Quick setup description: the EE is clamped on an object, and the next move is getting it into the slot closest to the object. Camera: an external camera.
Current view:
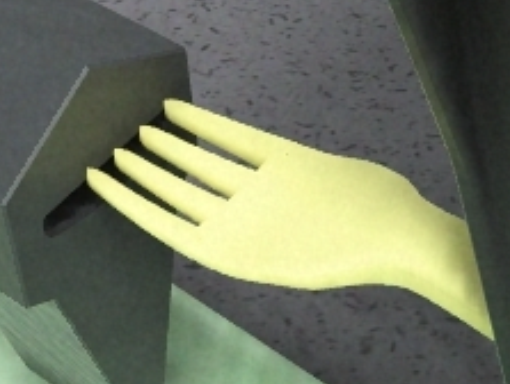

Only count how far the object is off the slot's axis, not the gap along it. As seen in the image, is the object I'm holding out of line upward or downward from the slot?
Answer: upward
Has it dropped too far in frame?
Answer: No
